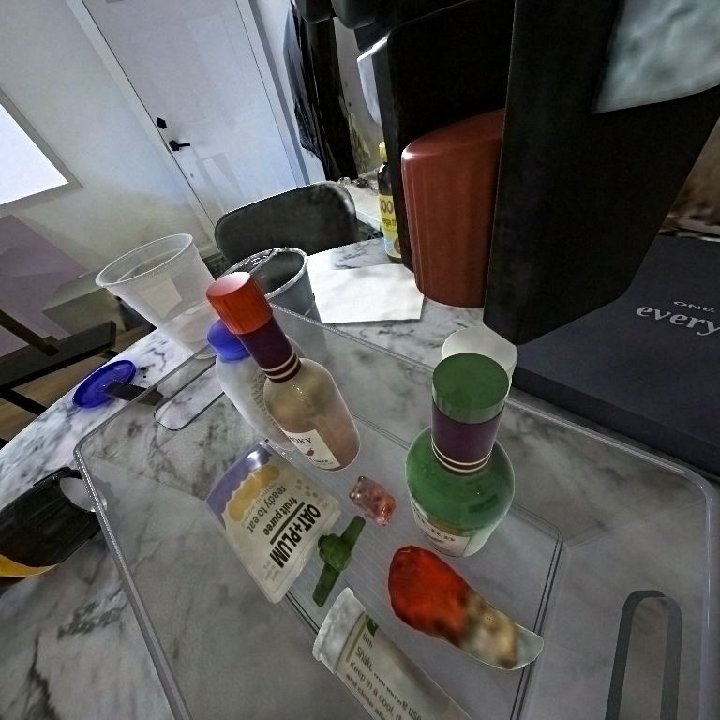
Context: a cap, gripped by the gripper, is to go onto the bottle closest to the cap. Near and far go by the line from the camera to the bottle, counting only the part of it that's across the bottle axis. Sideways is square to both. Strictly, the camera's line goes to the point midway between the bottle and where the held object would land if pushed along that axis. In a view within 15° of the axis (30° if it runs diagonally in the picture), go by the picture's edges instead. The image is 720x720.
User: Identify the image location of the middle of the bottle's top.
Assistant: (469, 378)
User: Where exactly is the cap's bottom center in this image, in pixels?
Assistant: (478, 271)
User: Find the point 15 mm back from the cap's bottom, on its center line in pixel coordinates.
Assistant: (484, 181)
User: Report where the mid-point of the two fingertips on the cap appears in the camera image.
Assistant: (491, 278)
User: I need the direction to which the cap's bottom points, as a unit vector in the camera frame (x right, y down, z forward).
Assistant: [0.25, 0.68, 0.69]
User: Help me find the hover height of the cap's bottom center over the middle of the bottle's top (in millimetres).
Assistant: 35.7
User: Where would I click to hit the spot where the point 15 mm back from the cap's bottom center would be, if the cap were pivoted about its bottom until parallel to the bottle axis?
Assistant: (489, 181)
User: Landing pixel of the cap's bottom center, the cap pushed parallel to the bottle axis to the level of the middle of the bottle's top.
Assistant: (464, 382)
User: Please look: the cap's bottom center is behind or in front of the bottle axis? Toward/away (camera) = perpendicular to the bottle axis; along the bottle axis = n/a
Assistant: in front
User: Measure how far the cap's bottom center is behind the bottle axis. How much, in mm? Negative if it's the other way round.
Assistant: -1.6
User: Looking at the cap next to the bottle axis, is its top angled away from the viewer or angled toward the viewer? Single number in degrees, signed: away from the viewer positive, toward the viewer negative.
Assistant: 2
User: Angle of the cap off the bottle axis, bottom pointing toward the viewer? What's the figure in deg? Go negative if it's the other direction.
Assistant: 2
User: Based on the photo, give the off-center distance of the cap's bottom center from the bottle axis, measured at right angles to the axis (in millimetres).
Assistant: 1.9
